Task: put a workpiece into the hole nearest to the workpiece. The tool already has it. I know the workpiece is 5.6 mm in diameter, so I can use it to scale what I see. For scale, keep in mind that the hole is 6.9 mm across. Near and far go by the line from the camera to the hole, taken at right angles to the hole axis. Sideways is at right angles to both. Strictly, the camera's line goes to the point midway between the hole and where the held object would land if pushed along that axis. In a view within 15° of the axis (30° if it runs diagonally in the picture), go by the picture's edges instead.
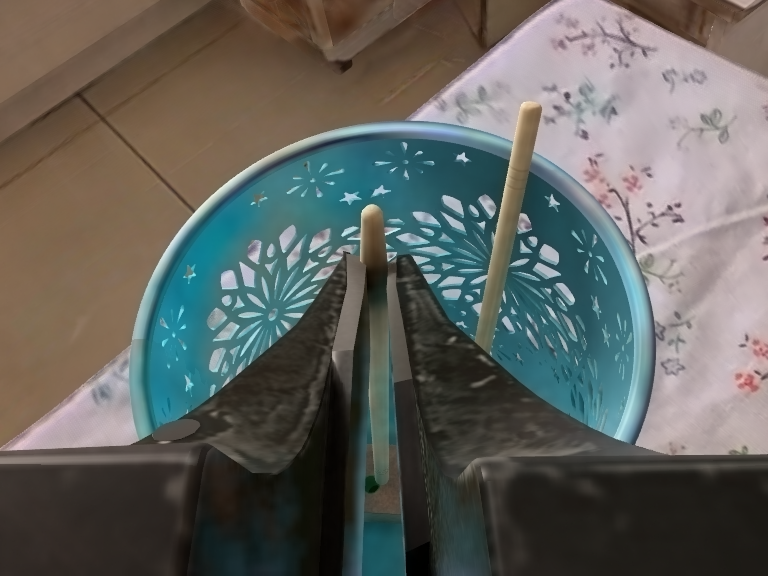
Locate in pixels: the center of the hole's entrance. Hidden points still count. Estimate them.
[370, 484]
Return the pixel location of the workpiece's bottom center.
[381, 478]
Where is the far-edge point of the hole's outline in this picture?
[366, 477]
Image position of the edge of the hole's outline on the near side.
[374, 491]
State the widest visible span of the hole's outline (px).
17
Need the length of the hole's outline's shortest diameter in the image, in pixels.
16
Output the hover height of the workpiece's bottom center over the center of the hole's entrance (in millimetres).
5.7
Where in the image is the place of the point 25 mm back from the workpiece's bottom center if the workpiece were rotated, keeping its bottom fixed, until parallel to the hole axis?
[372, 460]
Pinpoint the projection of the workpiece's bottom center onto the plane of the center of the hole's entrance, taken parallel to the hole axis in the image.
[383, 482]
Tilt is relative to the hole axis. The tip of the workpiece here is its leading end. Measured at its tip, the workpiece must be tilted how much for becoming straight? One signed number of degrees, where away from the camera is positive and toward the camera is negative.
-5°
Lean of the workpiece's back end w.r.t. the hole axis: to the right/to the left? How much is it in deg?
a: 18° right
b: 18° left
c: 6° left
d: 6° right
d
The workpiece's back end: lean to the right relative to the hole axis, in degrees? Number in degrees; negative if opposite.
6
